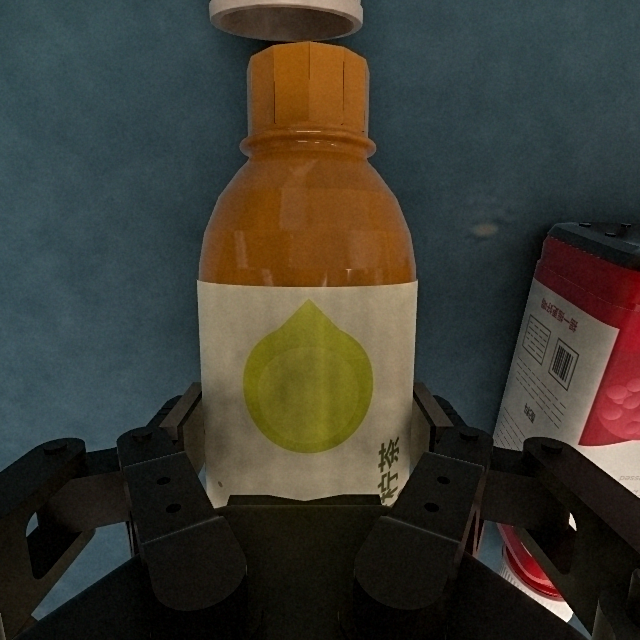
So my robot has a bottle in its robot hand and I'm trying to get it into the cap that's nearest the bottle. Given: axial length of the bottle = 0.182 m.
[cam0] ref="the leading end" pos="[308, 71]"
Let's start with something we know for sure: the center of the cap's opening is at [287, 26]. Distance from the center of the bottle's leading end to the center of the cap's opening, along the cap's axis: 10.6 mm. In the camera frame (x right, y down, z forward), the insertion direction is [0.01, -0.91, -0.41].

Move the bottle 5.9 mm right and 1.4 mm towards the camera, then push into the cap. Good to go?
No. That move goes the wrong way. Swing the bottle's rear end 14.3° away from the camera, pivoting on its leading end. Shift the bottle 5.9 mm left and 1.4 mm towards the camera. Then slide it straight in.
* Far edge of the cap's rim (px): [288, 40]
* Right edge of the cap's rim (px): [354, 27]
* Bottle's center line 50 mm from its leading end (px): [308, 246]
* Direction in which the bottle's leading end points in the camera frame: [0.00, -0.99, -0.17]
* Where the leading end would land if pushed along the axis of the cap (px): [308, 27]
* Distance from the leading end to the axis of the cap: 6.0 mm
